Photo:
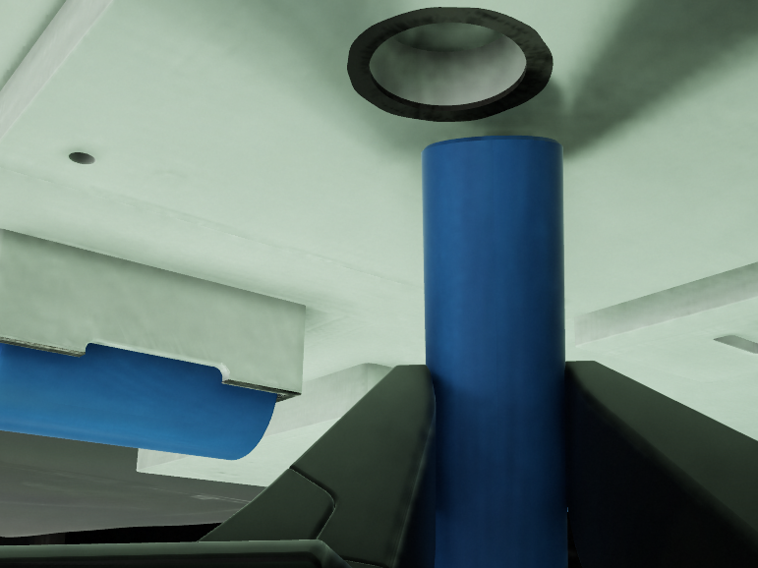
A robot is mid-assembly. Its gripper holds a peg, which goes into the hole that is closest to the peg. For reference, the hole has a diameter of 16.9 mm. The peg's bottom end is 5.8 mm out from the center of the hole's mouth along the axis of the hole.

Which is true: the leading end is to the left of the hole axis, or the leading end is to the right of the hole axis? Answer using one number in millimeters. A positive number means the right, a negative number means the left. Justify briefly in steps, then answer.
Leading end at (491, 146), hole at (447, 70)
Gap along the axis ≈ 5.8 mm
Pushed straight in, it lands at (490, 100)
Its miss has a component of 43.4 px to the right
Scale that way ≈ 8.96 px/mm
Offset = 43.4 / 8.96 = 4.8 mm
Answer: +4.8

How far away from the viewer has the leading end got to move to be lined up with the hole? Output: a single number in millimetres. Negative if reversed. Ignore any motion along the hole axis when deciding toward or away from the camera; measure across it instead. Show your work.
Leading end at (491, 146), hole at (447, 70)
Gap along the axis ≈ 5.8 mm
Pushed straight in, it lands at (490, 100)
Its miss has a component of 31.7 px away from the viewer
Scale that way ≈ 4.85 px/mm
Offset = 31.7 / 4.85 = 6.5 mm
Answer: -6.5

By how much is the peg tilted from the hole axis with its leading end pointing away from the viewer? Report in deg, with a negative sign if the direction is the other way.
-20

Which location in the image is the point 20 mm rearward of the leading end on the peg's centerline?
(494, 322)

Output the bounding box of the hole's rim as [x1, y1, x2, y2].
[368, 22, 526, 111]

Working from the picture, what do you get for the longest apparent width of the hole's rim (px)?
158 px

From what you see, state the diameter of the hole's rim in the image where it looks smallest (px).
88 px

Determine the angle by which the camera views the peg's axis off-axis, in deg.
82°

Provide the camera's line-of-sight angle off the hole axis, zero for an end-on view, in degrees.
57°

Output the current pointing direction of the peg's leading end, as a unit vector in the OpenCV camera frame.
[-0.02, -1.00, -0.06]

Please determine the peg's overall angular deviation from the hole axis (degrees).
20°
